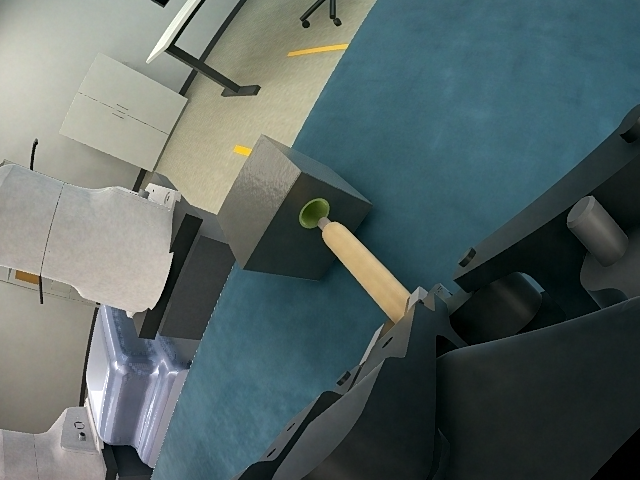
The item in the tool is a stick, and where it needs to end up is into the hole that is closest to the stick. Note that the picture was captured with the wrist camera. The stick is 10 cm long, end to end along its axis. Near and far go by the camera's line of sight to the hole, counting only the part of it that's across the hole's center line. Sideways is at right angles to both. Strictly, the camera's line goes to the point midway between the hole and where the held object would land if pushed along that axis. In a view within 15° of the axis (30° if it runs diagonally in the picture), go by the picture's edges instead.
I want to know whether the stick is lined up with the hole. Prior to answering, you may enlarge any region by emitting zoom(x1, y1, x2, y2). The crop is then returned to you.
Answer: zoom(260, 160, 380, 280)
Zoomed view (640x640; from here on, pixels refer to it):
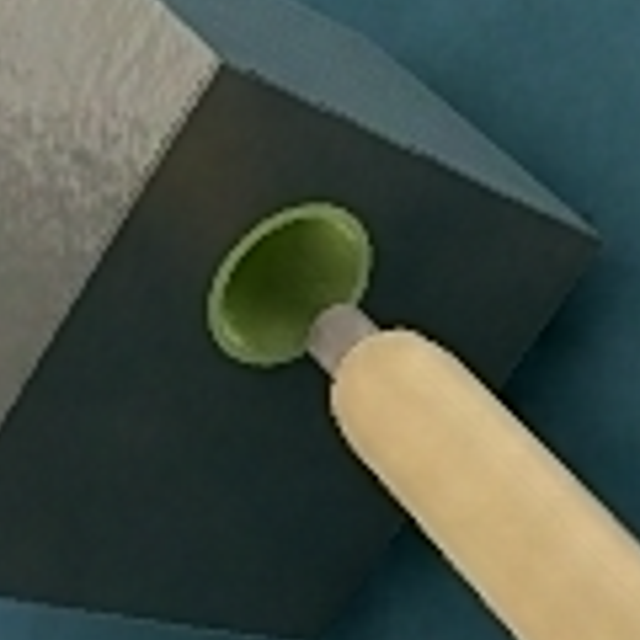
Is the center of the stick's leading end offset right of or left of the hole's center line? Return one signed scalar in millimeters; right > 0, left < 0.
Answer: 0
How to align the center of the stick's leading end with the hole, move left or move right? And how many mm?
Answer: 0 mm
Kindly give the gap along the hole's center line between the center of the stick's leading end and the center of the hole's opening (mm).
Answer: 5
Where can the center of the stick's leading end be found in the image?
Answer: [329, 324]
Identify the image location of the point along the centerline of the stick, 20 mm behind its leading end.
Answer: [450, 455]
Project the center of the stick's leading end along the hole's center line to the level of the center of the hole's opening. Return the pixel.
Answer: [305, 298]
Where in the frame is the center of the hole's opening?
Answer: [292, 286]
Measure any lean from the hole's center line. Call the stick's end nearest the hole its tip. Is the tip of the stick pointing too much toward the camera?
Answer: Yes
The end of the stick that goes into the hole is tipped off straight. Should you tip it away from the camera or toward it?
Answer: away
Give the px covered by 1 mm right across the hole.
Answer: 10.4
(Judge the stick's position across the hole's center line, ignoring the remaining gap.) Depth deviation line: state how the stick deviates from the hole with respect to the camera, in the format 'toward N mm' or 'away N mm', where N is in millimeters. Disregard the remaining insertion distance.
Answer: away 2 mm
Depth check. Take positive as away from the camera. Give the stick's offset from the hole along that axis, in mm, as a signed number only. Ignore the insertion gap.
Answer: +2
